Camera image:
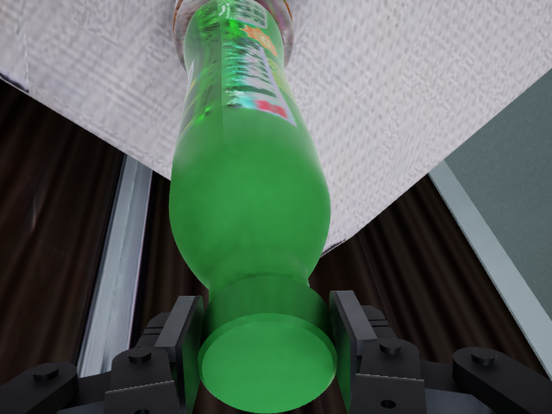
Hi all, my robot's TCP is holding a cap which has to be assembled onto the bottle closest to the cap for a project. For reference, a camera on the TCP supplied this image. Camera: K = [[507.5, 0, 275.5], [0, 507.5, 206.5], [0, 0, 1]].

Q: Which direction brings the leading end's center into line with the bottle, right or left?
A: Left
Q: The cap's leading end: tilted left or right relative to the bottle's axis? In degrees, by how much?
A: Right, 4°
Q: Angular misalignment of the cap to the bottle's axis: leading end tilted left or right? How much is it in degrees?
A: Right, 4°
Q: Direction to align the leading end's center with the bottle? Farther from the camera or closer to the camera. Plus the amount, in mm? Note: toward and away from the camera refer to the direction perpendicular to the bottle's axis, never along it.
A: Farther, 2 mm
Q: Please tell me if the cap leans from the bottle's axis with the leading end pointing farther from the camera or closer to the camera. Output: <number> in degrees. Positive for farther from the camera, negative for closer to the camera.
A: 8
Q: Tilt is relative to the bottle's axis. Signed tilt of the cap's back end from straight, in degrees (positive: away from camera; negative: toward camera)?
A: -8°
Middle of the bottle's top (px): (261, 310)
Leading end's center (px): (267, 326)
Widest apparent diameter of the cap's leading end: 128 px
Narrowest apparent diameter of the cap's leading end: 95 px
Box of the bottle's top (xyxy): [210, 274, 311, 341]
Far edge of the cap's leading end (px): (271, 371)
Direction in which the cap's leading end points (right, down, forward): [-0.03, -0.51, 0.86]
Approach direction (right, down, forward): [-0.10, -0.62, 0.78]
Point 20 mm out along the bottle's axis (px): (266, 362)
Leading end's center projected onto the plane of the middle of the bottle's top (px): (264, 306)
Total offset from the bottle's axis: 2 mm
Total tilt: 9°
